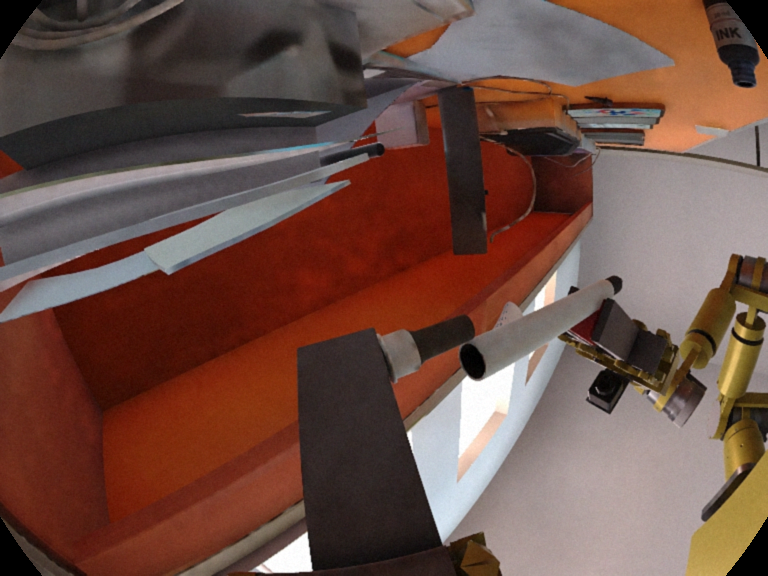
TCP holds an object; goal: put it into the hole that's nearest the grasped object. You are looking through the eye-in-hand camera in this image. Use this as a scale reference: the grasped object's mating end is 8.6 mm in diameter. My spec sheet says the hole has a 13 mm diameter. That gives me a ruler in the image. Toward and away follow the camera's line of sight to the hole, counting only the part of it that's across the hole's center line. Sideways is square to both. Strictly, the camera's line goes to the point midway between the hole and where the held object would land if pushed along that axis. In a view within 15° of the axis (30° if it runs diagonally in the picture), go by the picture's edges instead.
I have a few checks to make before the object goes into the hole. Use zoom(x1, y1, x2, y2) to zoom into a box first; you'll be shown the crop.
zoom(320, 200, 540, 420)
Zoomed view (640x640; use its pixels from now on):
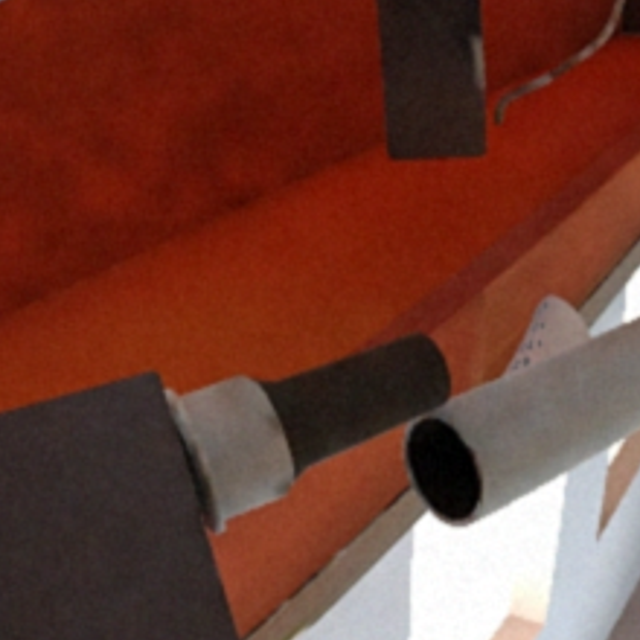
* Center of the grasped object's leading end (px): (433, 367)
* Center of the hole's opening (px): (441, 470)
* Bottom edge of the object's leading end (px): (449, 403)
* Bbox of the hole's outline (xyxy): [406, 418, 479, 520]
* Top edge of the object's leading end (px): (417, 330)
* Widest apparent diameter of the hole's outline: 108 px
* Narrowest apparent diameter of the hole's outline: 62 px
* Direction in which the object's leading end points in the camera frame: [0.93, -0.31, 0.19]
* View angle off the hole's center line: 56°
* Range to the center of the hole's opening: 10.8 cm
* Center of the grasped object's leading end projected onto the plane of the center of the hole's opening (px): (466, 353)
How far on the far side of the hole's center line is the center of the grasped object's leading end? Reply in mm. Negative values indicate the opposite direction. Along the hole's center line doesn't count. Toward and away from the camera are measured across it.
-13.0
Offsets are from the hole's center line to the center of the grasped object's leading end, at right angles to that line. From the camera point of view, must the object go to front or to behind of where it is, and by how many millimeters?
To behind, 13.0 mm
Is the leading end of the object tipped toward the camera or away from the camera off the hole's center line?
Toward
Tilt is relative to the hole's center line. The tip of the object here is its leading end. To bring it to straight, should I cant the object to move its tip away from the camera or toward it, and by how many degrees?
Tip away from the camera, 13°
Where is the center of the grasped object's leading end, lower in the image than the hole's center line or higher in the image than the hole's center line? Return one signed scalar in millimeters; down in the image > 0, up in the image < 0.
-10.8
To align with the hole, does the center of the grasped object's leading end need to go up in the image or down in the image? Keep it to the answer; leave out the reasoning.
Down
